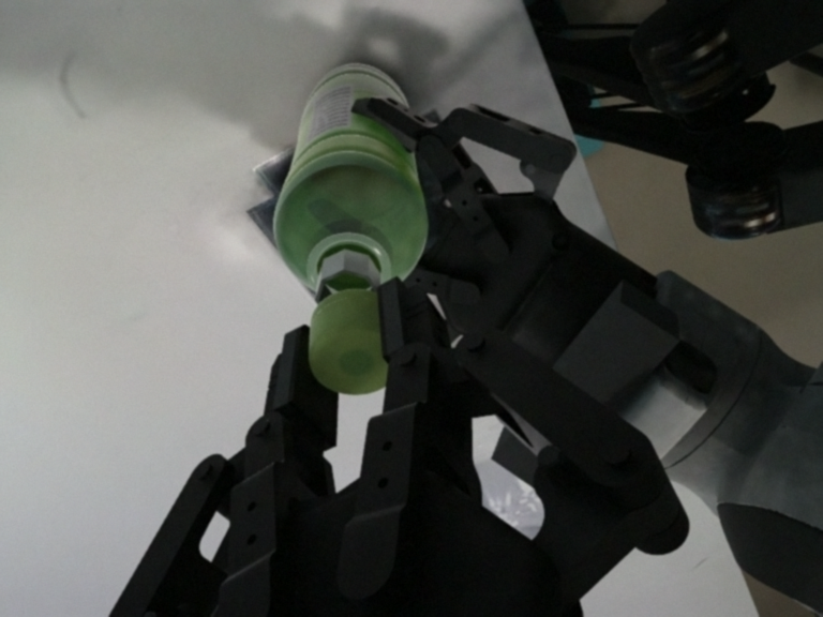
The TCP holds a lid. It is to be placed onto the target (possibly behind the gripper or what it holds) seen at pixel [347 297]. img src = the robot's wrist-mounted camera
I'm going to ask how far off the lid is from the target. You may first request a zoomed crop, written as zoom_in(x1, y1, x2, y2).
zoom_in(260, 210, 450, 400)
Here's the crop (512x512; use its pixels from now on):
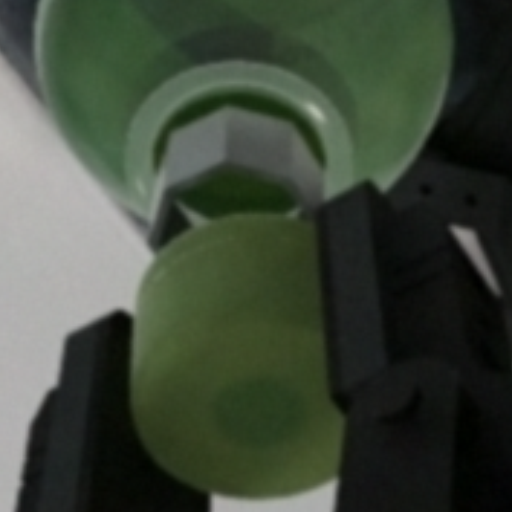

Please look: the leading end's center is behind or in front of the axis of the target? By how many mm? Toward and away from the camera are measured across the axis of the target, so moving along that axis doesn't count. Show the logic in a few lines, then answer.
Leading end at [258, 313], target at [236, 237]
Gap along the axis ≈ 27.2 mm
Pushed straight on, it lands at [261, 192]
Its miss has a component of 45.7 px toward the viewer
Scale that way ≈ 6.28 px/mm
Offset = 45.7 / 6.28 = 7.3 mm
=> In front, 7.3 mm

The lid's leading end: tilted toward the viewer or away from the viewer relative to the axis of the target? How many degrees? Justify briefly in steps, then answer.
If it were straight, the lid would be seen about 36° from end-on
It's seen about 38° from end-on
Its tail end leans 38 - 36 = 2° away from the viewer, so its leading end points toward the viewer
=> Toward, 2°

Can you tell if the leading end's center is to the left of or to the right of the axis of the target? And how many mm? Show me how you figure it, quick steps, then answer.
Leading end at [258, 313], target at [236, 237]
Gap along the axis ≈ 27.2 mm
Pushed straight on, it lands at [261, 192]
Its miss has a component of 23.8 px to the right
Scale that way ≈ 7.51 px/mm
Offset = 23.8 / 7.51 = 3.2 mm
=> Right, 3.2 mm

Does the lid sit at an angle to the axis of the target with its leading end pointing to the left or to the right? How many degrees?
Left, 2°
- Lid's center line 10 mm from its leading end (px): [259, 367]
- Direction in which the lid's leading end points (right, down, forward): [-0.08, -0.59, 0.80]
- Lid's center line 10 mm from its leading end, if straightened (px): [256, 365]
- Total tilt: 2°
